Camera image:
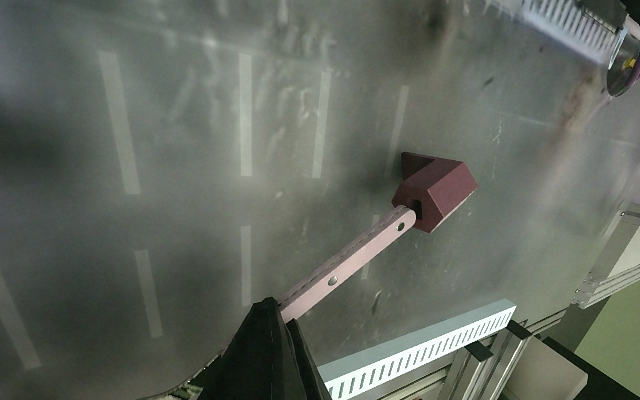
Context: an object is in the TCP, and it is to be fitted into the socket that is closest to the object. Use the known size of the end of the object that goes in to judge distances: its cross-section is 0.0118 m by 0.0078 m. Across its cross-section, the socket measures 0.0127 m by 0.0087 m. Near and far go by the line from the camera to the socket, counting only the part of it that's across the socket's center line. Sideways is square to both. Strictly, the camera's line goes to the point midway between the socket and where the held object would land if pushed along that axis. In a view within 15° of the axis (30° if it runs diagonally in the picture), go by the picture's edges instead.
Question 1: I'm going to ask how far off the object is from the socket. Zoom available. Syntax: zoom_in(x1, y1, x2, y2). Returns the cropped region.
zoom_in(350, 170, 450, 270)
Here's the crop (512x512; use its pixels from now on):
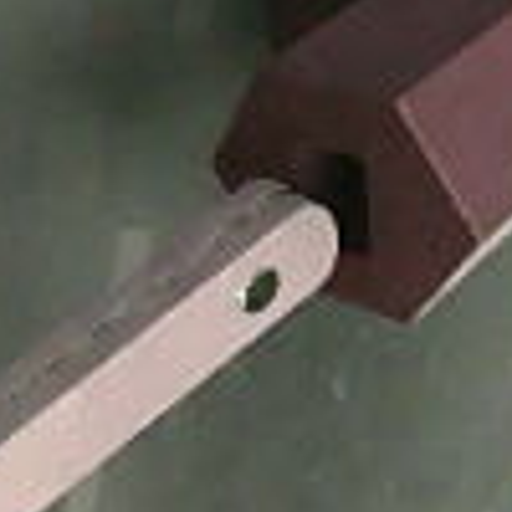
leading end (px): (310, 212)
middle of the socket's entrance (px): (330, 199)
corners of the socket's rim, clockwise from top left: (290, 140), (364, 159), (371, 258), (299, 235)
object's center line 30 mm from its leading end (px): (99, 381)
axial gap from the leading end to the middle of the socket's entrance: 3 mm
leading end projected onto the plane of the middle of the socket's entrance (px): (330, 197)
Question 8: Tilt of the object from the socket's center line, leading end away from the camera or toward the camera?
toward
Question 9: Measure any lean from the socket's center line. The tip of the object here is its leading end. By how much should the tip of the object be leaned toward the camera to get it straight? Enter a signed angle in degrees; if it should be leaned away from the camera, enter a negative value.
-15°
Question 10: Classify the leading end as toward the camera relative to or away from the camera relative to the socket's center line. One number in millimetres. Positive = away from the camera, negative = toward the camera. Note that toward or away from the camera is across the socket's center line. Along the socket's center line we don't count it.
0
